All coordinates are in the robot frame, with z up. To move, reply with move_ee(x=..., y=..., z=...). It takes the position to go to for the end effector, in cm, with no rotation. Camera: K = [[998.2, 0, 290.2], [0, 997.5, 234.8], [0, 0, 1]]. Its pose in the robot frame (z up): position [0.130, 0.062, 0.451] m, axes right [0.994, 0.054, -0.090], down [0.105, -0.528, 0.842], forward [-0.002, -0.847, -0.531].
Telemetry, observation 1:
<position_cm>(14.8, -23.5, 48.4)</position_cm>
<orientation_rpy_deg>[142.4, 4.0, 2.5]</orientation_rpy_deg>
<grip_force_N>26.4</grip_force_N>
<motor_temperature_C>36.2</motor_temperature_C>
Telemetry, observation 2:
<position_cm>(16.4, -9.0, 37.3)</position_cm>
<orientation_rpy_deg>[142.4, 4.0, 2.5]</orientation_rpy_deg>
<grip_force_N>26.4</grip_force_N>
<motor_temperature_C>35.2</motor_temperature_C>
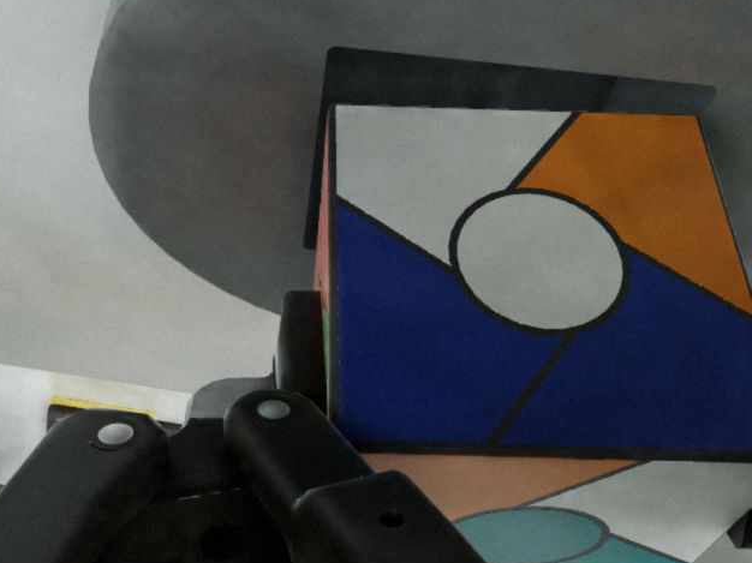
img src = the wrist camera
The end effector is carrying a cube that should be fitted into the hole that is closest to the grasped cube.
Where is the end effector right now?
(16.4, -9.0, 37.3)
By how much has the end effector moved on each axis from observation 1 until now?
(1.6, 14.5, -11.1)
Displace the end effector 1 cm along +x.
move_ee(x=17.4, y=-9.0, z=37.3)
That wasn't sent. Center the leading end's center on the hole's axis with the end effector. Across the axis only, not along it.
move_ee(x=16.3, y=-8.5, z=37.3)
